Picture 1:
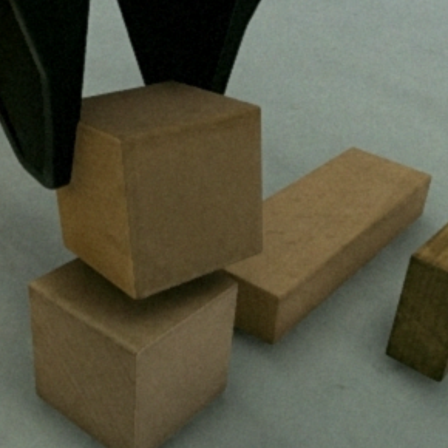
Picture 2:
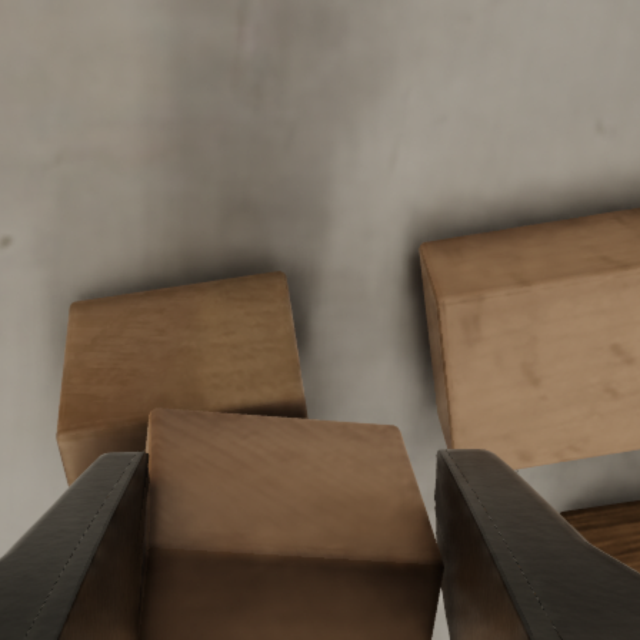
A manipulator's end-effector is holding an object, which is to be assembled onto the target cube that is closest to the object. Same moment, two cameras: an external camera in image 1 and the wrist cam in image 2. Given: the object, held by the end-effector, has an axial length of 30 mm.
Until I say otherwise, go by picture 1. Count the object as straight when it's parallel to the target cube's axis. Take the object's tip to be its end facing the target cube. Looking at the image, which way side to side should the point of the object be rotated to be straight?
Left
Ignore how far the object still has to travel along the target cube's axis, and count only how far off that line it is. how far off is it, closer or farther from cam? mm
farther, 6 mm
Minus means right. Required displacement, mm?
5 mm
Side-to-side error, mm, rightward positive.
5 mm
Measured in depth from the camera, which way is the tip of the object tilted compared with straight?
Toward the camera
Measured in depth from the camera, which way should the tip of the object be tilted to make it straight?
Away from the camera
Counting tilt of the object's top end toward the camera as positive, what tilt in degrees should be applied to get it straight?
7°
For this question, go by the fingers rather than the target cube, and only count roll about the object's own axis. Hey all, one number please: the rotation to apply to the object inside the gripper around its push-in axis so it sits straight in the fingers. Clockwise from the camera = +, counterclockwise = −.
-8°
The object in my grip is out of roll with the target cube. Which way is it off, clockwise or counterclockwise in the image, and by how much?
Clockwise, by 15°.
